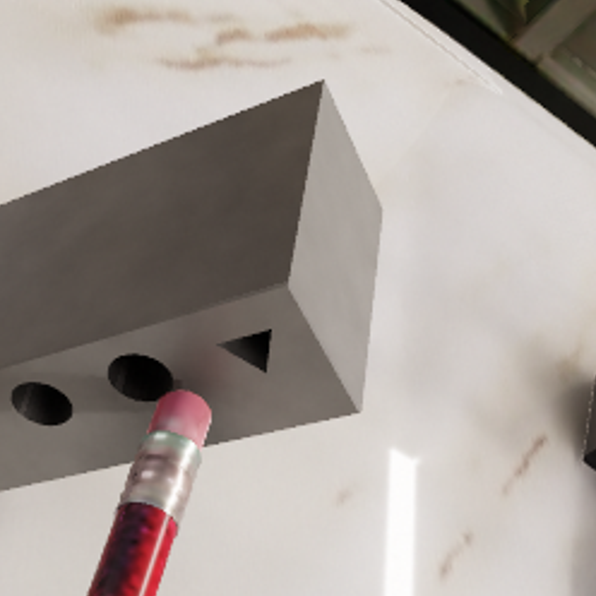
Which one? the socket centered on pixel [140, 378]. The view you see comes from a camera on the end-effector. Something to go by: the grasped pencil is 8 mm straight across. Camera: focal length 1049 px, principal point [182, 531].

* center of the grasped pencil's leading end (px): [186, 406]
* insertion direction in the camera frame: [0.18, -0.81, 0.56]
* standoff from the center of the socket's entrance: 2.3 mm
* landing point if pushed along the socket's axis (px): [189, 393]
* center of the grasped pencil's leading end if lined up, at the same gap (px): [137, 391]
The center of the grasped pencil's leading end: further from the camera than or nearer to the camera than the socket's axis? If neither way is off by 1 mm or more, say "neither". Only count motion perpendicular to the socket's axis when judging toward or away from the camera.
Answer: neither
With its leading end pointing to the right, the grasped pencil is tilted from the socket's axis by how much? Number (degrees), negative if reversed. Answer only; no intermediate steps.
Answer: 4
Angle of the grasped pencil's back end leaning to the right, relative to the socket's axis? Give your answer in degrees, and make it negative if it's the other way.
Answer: -4
